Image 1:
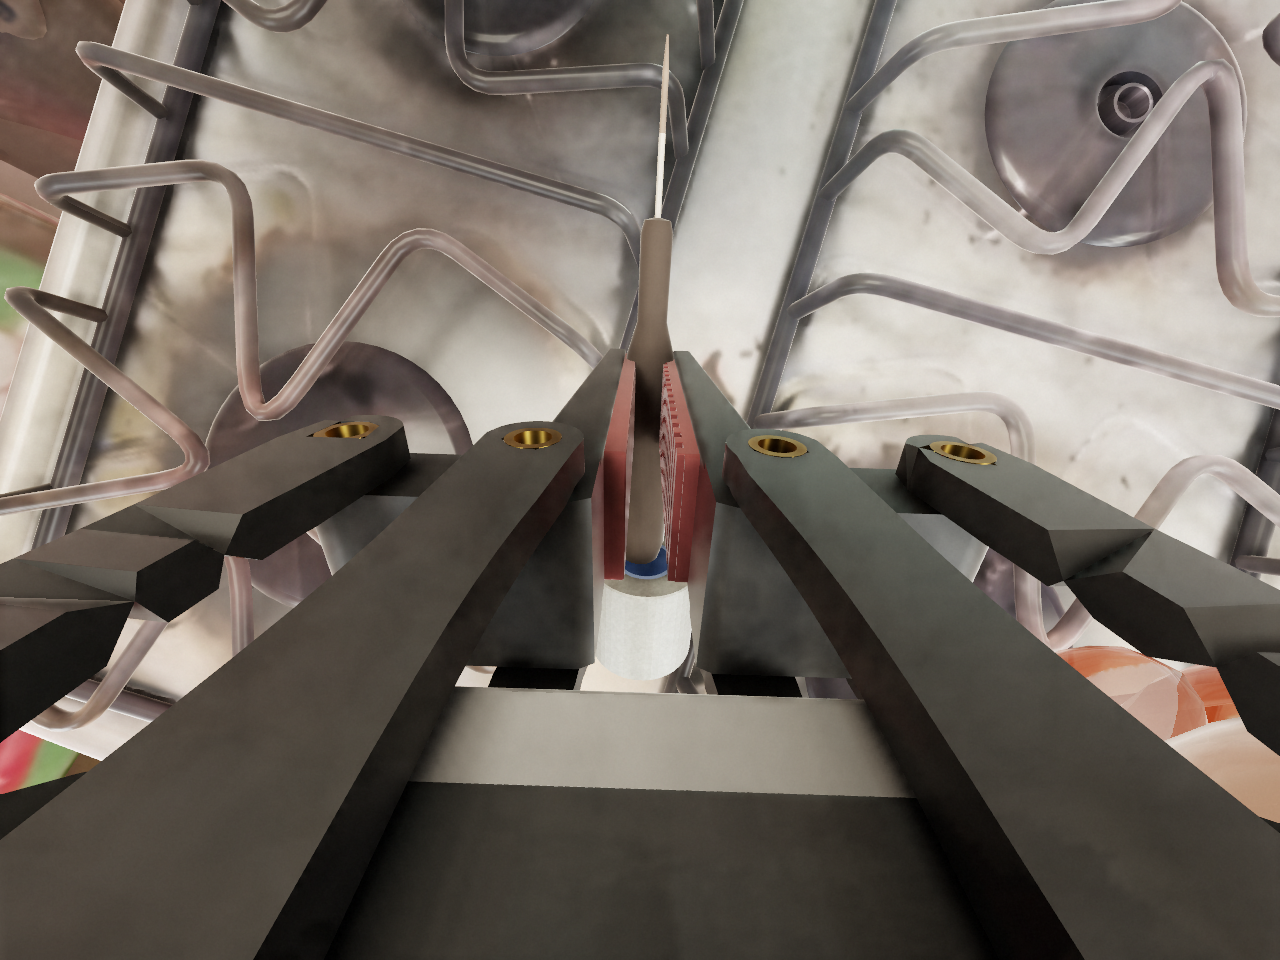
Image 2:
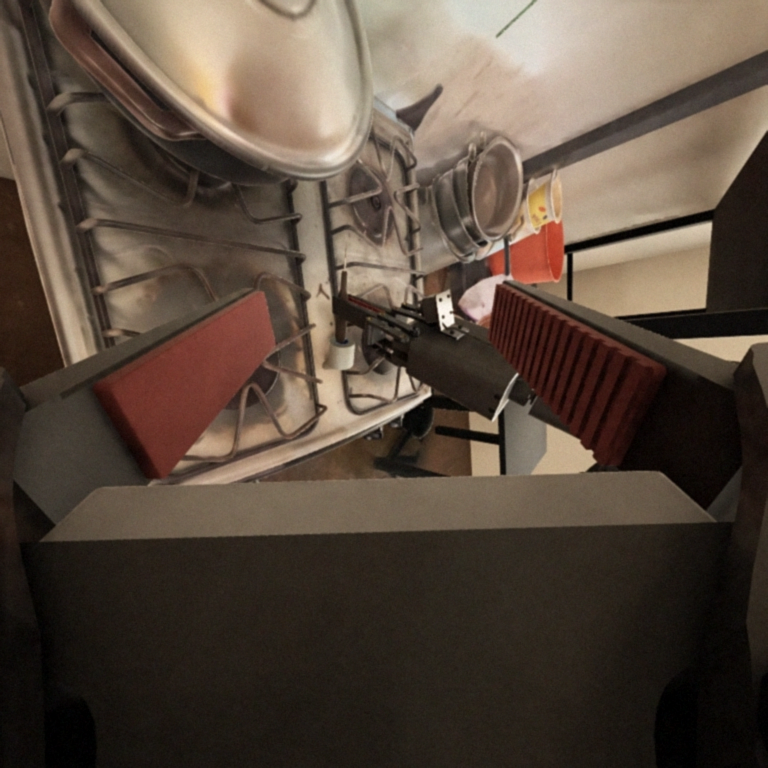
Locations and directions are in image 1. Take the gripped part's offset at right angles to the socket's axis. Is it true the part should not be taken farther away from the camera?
Yes
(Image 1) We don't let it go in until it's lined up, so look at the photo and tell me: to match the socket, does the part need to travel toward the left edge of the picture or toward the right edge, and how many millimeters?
Toward the right edge, 2 mm
